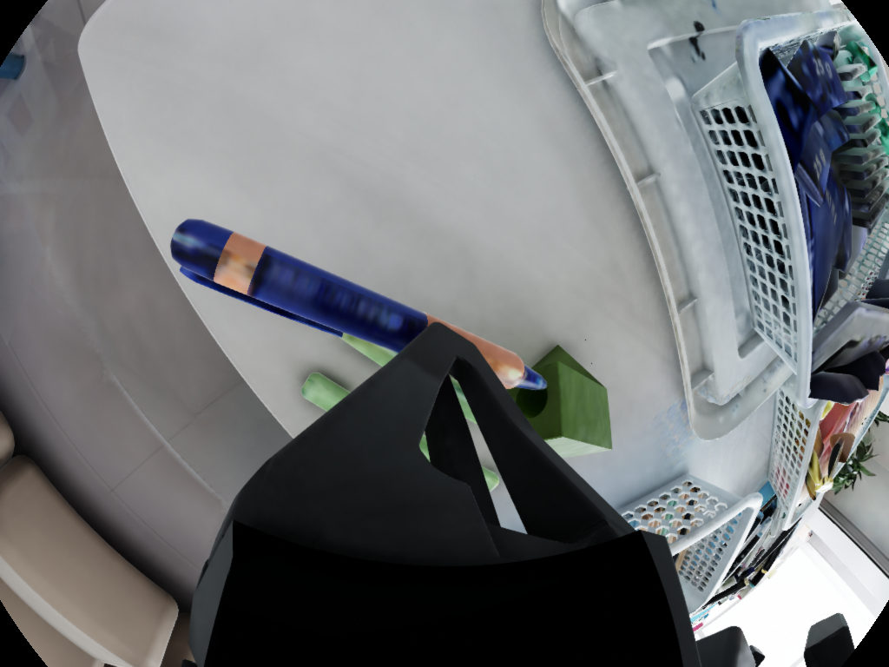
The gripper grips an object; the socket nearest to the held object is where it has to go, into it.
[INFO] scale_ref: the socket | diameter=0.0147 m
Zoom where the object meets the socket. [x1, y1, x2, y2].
[470, 320, 600, 450]
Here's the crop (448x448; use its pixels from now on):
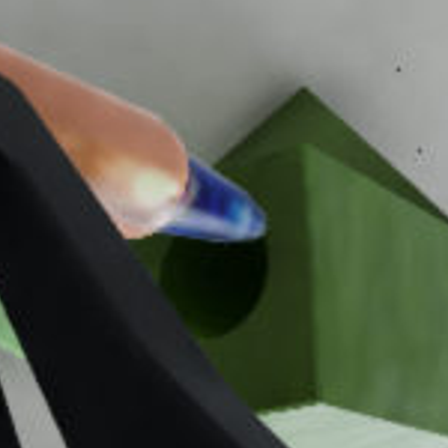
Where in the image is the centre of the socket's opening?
(211, 273)
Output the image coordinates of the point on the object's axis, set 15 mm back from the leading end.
(155, 186)
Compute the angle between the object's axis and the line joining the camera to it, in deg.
43.6
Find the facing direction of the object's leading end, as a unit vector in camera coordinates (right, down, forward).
[0.81, 0.33, 0.48]
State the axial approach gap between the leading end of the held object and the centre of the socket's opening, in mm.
3
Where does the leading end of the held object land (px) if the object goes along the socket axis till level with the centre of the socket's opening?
(269, 231)
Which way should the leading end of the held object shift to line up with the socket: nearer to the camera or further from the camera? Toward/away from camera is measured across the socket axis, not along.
further
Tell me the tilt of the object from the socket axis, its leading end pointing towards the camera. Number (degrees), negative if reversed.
5.7
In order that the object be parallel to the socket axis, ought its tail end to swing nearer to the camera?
yes
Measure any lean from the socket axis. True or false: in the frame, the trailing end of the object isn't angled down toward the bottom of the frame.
False
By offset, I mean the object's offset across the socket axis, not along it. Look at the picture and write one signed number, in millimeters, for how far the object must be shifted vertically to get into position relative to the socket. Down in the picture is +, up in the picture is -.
+7 mm
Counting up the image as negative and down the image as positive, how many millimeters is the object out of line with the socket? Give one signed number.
-7 mm
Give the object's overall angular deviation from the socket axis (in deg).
6.1
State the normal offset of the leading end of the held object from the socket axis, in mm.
8
